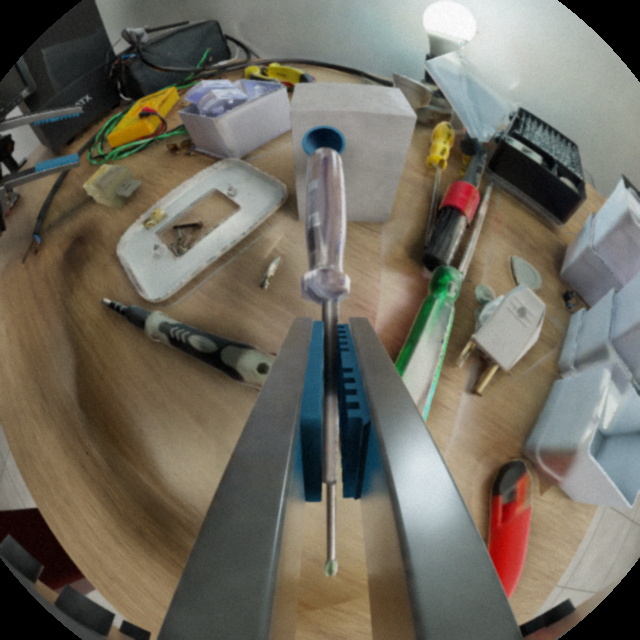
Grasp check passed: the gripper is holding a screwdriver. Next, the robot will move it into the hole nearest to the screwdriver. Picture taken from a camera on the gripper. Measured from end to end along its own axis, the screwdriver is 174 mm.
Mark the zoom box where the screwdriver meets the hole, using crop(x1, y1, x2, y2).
crop(240, 100, 400, 260)
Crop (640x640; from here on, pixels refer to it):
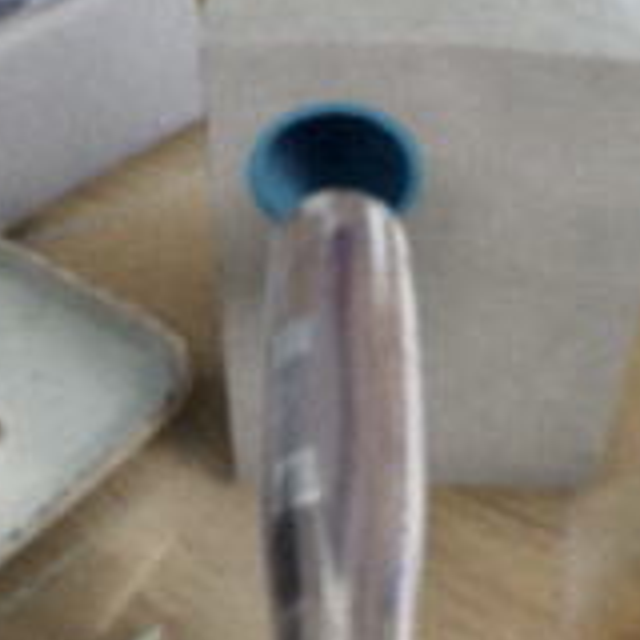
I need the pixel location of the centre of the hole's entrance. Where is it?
(335, 175)
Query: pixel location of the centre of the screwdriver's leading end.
(338, 229)
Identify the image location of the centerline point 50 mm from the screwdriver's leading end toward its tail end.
(342, 516)
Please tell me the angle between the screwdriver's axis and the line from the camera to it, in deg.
35°
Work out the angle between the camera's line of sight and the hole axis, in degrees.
32°
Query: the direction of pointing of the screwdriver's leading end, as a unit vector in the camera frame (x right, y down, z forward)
[0.00, -0.93, 0.36]
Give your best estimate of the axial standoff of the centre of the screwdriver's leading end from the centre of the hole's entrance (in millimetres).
7 mm
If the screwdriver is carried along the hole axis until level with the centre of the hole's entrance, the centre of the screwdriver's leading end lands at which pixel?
(338, 200)
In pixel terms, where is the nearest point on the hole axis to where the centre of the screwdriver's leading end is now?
(335, 203)
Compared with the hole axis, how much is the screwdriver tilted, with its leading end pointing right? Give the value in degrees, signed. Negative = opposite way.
0
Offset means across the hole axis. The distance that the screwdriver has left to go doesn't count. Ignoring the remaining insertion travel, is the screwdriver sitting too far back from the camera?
Yes.
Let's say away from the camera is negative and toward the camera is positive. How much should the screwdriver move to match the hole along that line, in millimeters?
+4 mm
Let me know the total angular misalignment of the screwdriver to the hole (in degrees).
0°
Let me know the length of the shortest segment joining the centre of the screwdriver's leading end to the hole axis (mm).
4 mm
